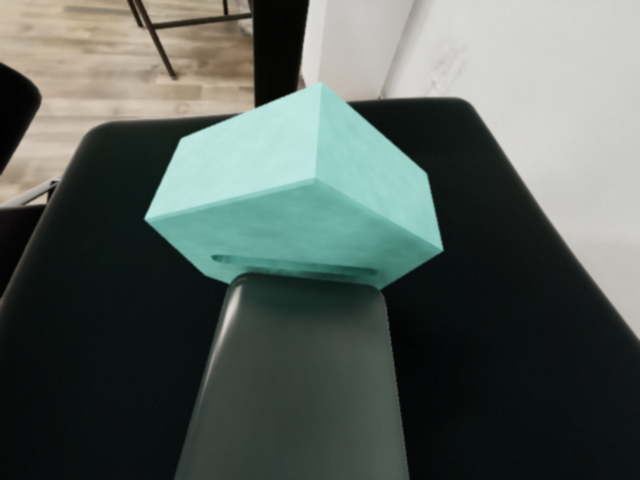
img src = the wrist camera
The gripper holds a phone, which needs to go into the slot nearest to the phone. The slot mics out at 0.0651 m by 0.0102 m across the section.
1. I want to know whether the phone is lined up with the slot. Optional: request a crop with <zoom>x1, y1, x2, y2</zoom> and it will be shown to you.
<zoom>120, 100, 500, 480</zoom>
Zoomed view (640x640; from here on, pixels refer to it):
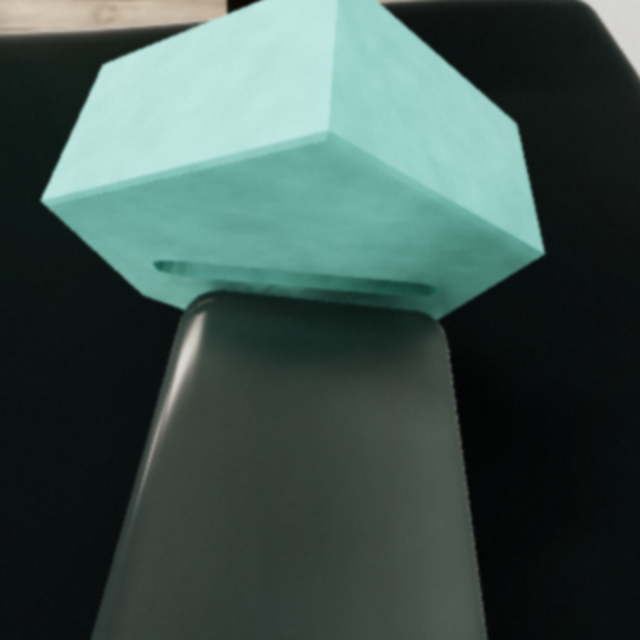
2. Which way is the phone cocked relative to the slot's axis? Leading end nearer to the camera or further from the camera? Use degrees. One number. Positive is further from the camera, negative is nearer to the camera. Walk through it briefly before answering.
If it were straight, the phone would be seen about 74° from end-on
It's seen about 66° from end-on
Its rear end leans 74 - 66 = 8° nearer to the camera, so its leading end points further from the camera
=> 8
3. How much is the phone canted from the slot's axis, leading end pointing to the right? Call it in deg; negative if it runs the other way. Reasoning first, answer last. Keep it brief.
Leading end at [321, 302]
50 mm back along its center line: [305, 561]
If it were straight, that would be at [304, 552]
The difference has a component of 0.2 px to the right
At about 5.37 px/mm, that's 0.2 / 5.37 = 0.0 mm
Its rear end leans asin(0.0 / 50) = 0° that way
=> 0
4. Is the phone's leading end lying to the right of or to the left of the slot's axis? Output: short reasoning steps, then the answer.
Leading end at [321, 302], slot at [301, 280]
Gap along the axis ≈ 2.0 mm
Pushed straight in, it lands at [321, 294]
Its miss has a component of 20.7 px to the right
Scale that way ≈ 4.13 px/mm
Offset = 20.7 / 4.13 = 5.0 mm
=> Right
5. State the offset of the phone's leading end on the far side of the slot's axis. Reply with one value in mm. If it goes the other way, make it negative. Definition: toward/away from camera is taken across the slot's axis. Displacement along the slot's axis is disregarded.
10.3
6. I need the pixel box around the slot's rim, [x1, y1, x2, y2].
[156, 261, 440, 296]
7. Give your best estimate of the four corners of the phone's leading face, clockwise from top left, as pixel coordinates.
[204, 284], [432, 308], [423, 317], [207, 296]
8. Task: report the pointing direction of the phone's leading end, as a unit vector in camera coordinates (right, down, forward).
[0.03, -0.83, 0.56]
